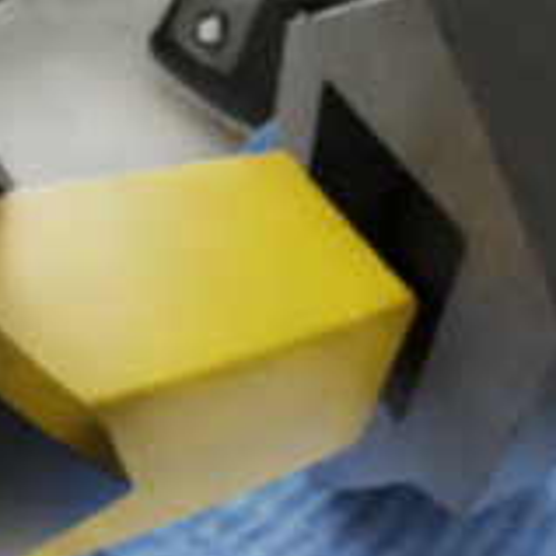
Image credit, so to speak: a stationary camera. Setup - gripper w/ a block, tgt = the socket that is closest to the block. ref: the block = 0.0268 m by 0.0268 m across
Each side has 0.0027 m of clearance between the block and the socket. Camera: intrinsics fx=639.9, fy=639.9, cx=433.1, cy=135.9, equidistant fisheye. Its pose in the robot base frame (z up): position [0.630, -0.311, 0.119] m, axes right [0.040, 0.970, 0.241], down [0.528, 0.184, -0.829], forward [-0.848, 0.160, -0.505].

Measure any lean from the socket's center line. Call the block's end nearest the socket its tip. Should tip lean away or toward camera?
toward
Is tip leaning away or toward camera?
away
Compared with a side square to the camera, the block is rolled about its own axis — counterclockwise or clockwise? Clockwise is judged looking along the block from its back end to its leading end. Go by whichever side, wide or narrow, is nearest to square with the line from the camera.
counterclockwise
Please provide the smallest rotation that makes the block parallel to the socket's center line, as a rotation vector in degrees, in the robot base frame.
[4, 2, -8]
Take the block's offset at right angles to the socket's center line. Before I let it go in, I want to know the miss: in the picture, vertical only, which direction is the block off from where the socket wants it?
Down
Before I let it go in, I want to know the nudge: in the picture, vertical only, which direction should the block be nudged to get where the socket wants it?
Up
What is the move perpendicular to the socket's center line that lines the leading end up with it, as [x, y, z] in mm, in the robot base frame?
[-2.2, -1.3, 3.8]
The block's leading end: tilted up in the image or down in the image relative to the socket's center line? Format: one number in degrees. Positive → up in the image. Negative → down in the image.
3
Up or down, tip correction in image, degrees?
Down 3°
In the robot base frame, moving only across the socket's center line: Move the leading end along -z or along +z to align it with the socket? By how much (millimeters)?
4 mm +z
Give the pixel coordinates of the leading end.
[321, 301]
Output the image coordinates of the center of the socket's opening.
[360, 254]
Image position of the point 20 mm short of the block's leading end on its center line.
[165, 347]
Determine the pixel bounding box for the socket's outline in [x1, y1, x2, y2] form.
[295, 75, 469, 429]
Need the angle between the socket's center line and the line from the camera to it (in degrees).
64
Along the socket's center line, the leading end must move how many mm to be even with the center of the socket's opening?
6 mm
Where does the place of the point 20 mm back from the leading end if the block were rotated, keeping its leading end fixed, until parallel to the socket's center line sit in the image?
[157, 338]
